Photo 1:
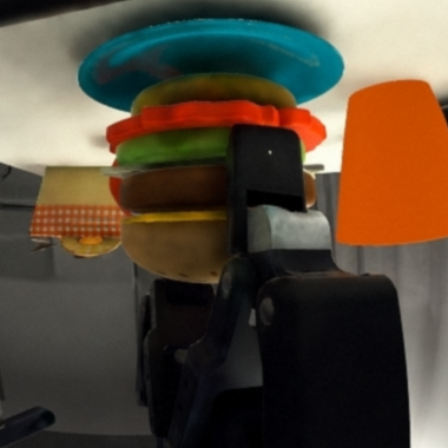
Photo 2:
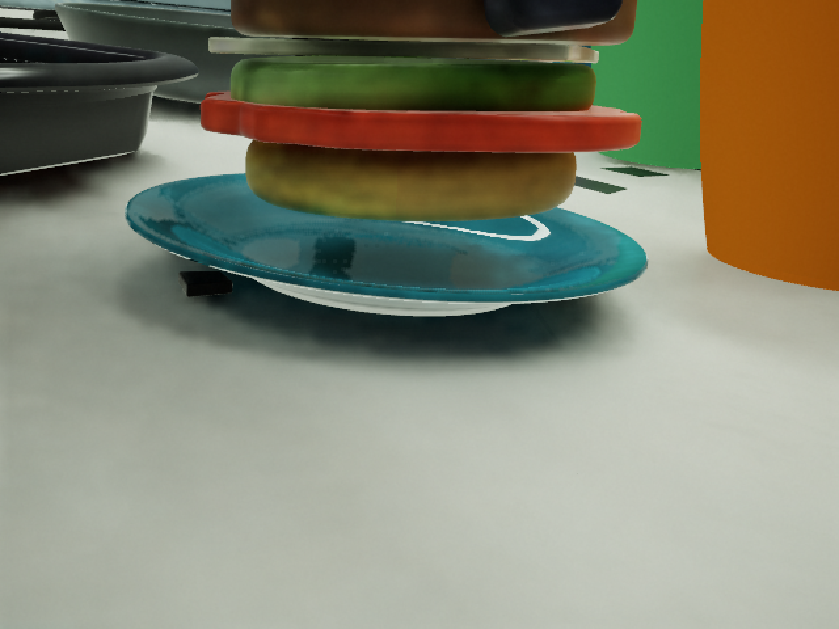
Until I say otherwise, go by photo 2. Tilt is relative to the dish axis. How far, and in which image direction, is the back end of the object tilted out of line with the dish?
4° to the left
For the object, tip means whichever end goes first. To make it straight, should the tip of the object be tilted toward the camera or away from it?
The tip should be tilted 2° away from the camera.
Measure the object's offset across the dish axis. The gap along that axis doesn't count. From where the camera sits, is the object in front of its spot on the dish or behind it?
in front
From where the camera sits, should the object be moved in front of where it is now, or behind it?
behind
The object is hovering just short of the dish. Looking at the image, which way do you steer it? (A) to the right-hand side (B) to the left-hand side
B
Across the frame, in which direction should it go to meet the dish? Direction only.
left
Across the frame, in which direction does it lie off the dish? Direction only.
right
